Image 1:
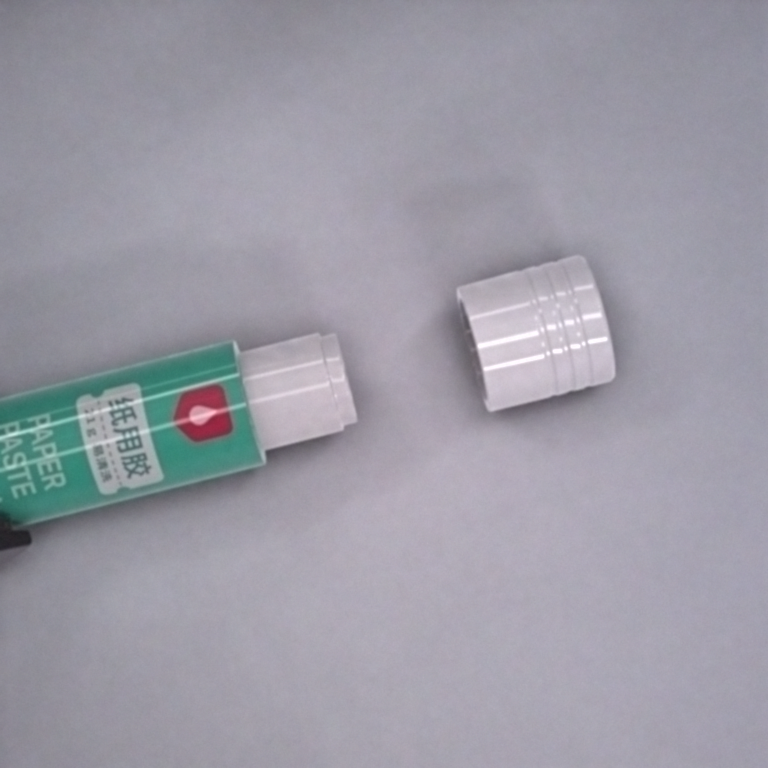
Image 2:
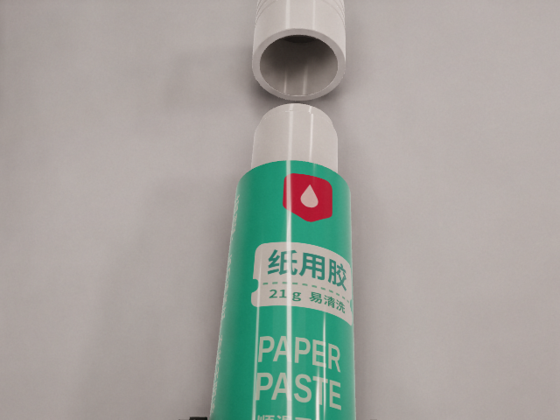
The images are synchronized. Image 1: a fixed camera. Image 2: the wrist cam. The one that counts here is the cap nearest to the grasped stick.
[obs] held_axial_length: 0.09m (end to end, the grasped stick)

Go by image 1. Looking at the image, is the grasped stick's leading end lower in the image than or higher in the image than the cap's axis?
higher
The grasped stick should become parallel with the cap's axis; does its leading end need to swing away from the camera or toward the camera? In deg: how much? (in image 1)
away, 1 degree
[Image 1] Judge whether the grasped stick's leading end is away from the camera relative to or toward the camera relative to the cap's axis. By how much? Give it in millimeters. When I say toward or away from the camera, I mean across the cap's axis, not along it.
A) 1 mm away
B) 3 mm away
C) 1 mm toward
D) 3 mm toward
D
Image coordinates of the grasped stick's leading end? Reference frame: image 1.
(346, 377)
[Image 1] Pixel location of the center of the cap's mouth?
(473, 349)
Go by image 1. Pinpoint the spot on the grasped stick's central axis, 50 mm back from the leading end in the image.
(95, 441)
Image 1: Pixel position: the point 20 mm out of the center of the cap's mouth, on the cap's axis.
(373, 375)
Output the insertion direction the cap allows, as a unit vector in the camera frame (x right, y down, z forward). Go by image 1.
[0.97, -0.25, 0.02]
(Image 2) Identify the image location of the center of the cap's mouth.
(298, 67)
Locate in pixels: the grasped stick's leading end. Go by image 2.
(296, 129)
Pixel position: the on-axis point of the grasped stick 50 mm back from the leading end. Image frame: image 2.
(286, 330)
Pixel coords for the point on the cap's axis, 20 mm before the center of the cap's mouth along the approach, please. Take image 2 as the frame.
(296, 122)
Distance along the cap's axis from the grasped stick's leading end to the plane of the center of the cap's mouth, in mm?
25 mm
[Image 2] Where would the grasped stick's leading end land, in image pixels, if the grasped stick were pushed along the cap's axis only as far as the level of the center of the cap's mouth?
(298, 57)
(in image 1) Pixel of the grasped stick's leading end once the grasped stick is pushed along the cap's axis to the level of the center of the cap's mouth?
(472, 344)
